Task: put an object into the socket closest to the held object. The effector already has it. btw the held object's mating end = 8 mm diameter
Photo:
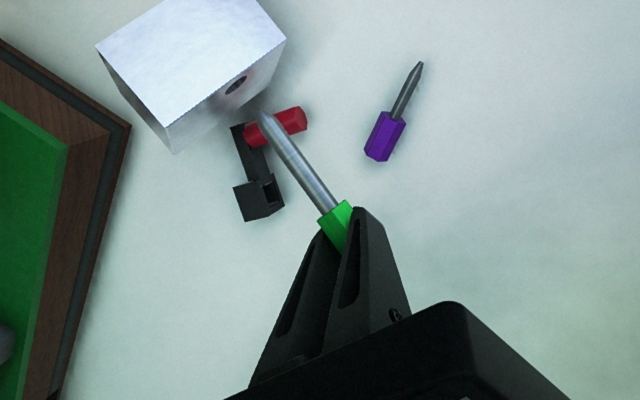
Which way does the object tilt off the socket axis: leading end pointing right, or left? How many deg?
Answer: 4 deg right
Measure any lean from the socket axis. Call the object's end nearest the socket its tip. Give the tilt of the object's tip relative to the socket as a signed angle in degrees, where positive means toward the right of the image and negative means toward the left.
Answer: +4°
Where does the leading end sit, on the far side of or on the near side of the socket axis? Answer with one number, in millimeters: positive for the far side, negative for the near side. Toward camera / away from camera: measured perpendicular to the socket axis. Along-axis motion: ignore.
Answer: -0.6
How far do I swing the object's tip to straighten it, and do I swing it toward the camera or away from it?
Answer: 5°, toward the camera
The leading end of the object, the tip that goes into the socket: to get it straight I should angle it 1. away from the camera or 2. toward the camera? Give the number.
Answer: 2
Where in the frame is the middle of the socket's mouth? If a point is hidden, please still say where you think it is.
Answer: (235, 85)
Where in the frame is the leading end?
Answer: (259, 111)
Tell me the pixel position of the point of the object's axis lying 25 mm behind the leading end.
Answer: (297, 163)
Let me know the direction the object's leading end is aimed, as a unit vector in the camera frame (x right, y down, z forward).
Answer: [-0.59, -0.81, 0.00]
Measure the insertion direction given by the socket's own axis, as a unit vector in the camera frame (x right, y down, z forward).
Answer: [-0.64, -0.76, -0.09]
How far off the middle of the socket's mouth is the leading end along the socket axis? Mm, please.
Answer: 13.5 mm
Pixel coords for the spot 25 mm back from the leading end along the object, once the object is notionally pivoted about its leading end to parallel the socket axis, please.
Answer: (300, 161)
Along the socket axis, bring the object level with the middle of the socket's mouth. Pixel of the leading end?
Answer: (236, 84)
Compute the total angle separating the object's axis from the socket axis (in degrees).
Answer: 6
